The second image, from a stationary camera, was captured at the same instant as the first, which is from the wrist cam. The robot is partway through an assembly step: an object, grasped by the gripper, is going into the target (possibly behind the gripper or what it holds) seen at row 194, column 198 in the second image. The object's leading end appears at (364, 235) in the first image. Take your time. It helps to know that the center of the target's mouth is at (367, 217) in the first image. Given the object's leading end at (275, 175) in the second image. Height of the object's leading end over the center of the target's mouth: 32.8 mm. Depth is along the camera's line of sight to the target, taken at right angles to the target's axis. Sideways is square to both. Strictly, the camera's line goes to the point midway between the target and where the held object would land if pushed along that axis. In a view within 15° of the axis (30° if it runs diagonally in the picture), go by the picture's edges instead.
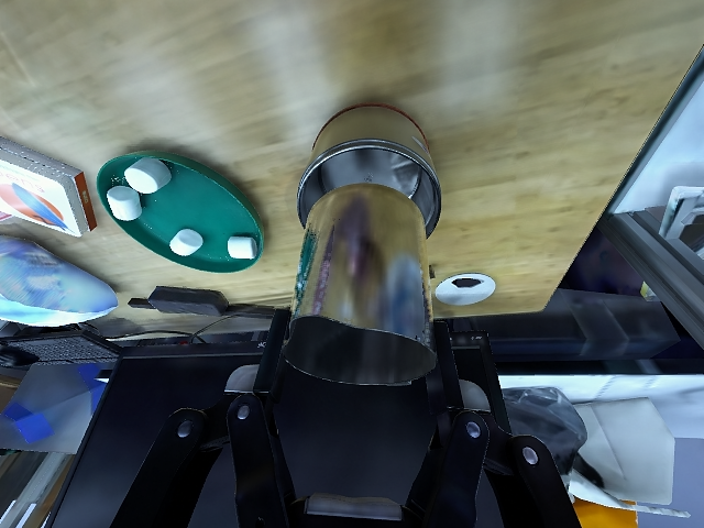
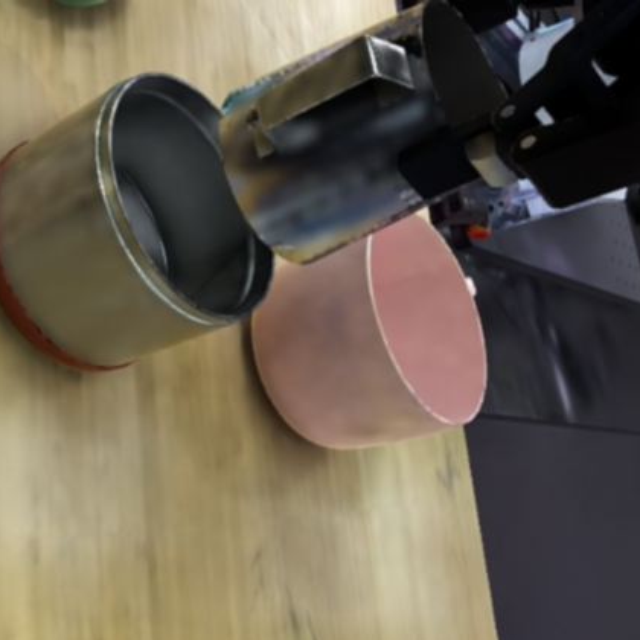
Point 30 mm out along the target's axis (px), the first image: (366, 243)
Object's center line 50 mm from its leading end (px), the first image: (361, 296)
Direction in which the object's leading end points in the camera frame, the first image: [0.07, -0.75, 0.65]
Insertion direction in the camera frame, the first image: [0.07, -0.76, 0.64]
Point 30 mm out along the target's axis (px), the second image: (254, 166)
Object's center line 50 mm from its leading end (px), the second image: (381, 125)
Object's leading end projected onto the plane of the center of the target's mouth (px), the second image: (214, 205)
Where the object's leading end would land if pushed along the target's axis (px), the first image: (366, 205)

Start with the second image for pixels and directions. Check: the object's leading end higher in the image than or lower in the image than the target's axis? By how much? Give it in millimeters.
Lower, 7.2 mm

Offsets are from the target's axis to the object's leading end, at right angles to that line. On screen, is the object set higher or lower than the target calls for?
lower

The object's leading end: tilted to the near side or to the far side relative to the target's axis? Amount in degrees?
Near side, 1°

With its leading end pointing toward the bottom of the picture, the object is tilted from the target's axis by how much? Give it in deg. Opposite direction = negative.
0

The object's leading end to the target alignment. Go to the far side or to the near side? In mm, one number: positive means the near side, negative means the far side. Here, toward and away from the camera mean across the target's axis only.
8.4

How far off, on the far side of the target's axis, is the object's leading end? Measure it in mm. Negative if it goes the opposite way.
8.4
